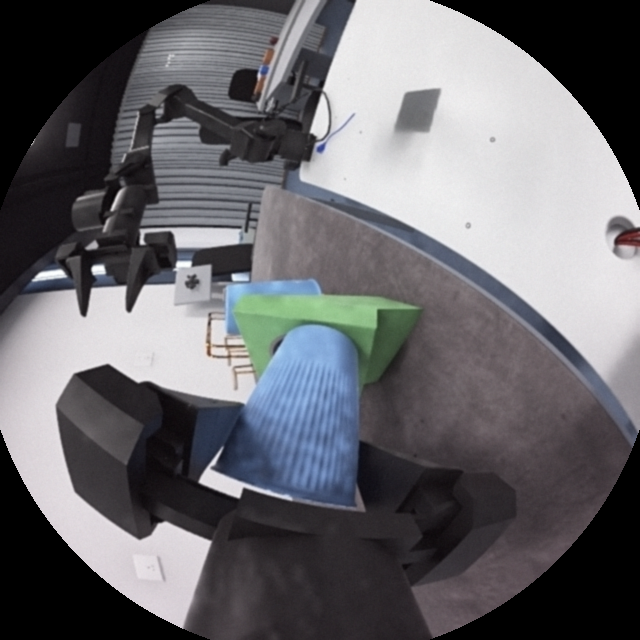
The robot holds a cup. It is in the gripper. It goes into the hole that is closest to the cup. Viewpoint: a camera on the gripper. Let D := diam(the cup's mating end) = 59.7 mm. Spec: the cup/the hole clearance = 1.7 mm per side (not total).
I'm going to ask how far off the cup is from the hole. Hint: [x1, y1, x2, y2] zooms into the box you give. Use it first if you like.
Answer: [170, 200, 480, 510]
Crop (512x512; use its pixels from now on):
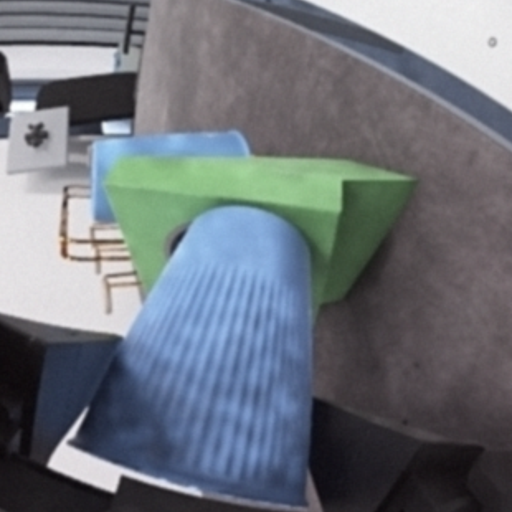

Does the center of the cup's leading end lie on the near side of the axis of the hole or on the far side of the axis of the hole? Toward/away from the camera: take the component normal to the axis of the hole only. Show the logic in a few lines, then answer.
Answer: Leading end at (248, 248), hole at (228, 266)
Gap along the axis ≈ 2.2 mm
Pushed straight in, it lands at (249, 244)
Its miss has a component of 26.7 px to the near side
Scale that way ≈ 1.19 px/mm
Offset = 26.7 / 1.19 = 22.4 mm
Answer: Near side

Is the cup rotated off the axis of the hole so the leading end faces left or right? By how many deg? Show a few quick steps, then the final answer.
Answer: Leading end at (248, 248)
50 mm back along its center line: (222, 345)
If it were straight, that would be at (223, 345)
The difference has a component of 0.4 px left
At about 2.56 px/mm, that's 0.4 / 2.56 = 0.2 mm
Its rear end leans asin(0.2 / 50) = 0° that way
Answer: 0 degrees

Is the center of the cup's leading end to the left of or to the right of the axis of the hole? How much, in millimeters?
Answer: Right, 6.9 mm
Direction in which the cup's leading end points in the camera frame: [0.20, -0.69, 0.70]
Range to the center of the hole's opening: 19.9 cm
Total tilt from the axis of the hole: 0 degrees
